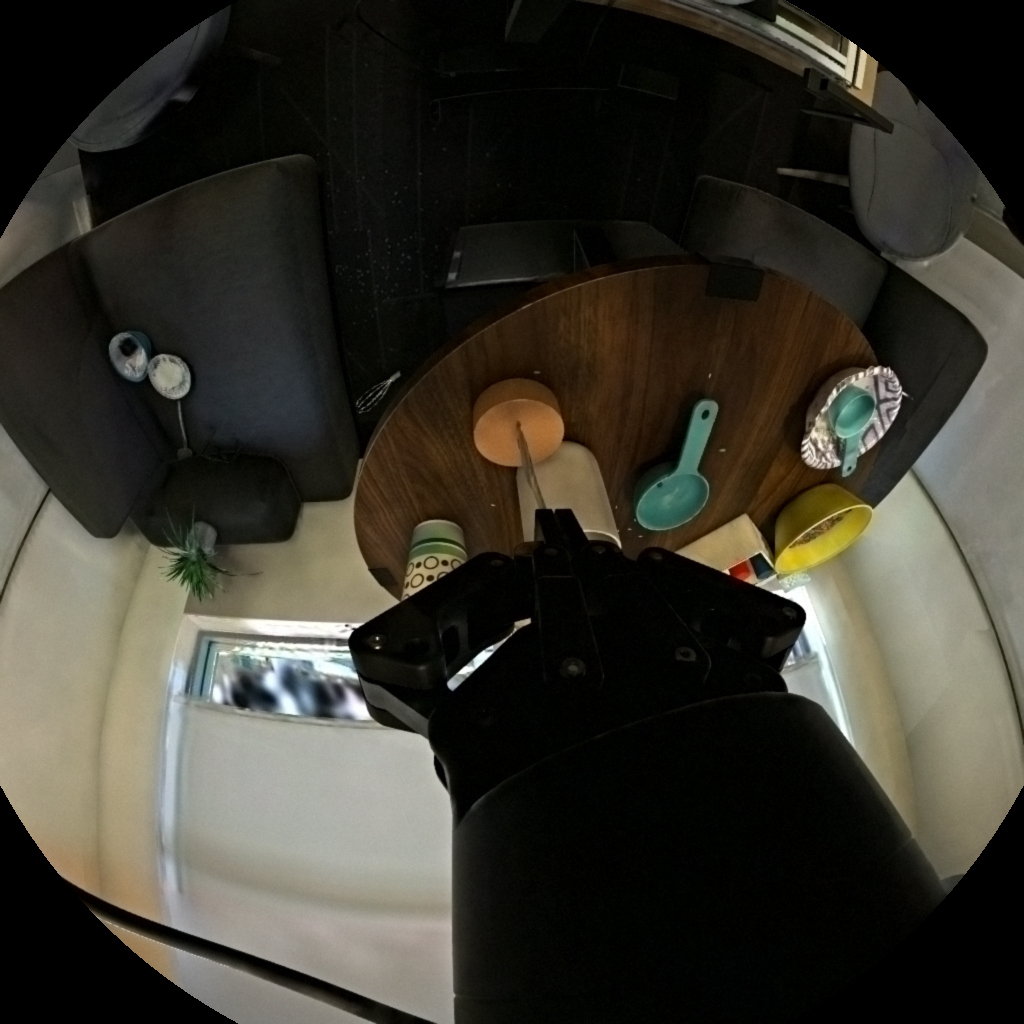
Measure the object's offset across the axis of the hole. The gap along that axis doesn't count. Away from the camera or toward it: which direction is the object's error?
Toward the camera.

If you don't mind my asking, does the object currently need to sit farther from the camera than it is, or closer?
farther

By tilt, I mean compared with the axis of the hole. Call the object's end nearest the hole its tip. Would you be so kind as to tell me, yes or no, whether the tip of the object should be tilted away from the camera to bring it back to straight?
No

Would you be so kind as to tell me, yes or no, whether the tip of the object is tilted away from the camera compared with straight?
Yes

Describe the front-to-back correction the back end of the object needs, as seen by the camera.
Leaning away from the camera

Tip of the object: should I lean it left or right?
Right.

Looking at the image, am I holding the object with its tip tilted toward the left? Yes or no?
Yes

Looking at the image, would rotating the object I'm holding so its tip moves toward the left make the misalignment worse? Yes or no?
Yes
